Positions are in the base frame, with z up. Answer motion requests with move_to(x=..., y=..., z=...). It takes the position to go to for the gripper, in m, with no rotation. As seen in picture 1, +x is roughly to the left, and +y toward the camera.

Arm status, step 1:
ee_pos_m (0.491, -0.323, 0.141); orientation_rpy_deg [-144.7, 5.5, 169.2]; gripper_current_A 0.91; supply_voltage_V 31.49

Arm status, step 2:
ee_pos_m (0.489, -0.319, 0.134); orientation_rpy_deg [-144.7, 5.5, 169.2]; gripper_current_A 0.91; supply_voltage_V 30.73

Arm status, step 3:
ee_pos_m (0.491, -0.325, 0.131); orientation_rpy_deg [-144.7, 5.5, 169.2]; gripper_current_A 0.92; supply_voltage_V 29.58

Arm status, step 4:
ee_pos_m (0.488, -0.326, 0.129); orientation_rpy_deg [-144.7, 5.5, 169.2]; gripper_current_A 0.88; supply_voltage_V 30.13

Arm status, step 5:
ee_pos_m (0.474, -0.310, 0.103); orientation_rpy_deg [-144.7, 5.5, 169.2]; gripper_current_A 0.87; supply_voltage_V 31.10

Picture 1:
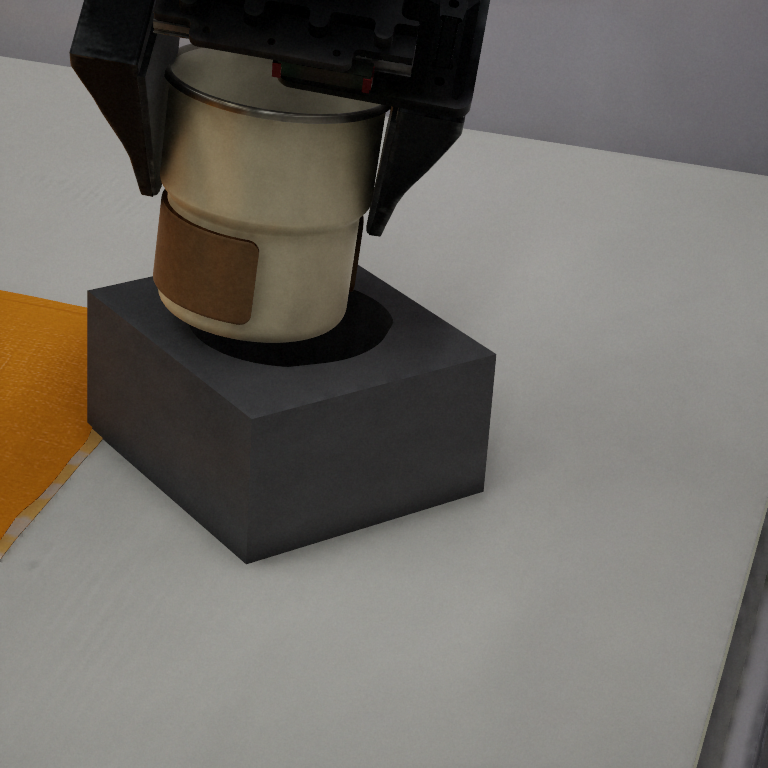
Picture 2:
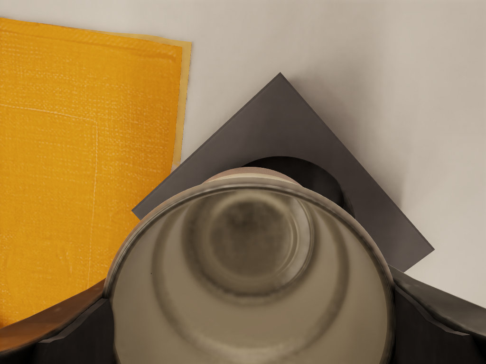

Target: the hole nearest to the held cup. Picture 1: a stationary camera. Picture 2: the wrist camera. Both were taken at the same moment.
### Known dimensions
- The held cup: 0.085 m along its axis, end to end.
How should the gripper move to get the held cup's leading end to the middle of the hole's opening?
move_to(x=0.460, y=-0.310, z=0.098)

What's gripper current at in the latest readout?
0.87 A

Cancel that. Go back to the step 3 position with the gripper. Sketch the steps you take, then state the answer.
Now at (0.474, -0.310, 0.103)
Move by (0.017, -0.015, 0.028)
x: 0.474 + 0.017 = 0.491
y: -0.310 - 0.015 = -0.325
z: 0.103 + 0.028 = 0.131
Answer: move_to(x=0.491, y=-0.325, z=0.131)

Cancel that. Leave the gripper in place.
move_to(x=0.474, y=-0.310, z=0.103)
